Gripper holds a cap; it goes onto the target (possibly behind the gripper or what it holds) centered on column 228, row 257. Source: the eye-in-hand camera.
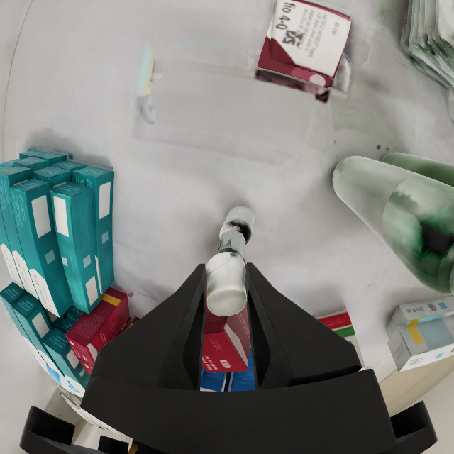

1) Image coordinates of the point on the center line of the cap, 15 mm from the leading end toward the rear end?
[225, 283]

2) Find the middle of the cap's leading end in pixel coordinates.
[225, 267]

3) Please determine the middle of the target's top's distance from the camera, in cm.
14.0 cm

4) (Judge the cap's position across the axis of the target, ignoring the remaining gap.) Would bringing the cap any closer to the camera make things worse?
Yes

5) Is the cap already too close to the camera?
Yes

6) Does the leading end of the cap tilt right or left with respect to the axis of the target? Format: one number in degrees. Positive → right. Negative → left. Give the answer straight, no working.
-10.9

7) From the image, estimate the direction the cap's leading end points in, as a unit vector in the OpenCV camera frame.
[-0.03, -0.40, 0.92]

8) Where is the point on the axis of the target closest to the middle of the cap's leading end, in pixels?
[223, 272]

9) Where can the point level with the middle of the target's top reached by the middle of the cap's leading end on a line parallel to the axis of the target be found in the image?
[229, 252]
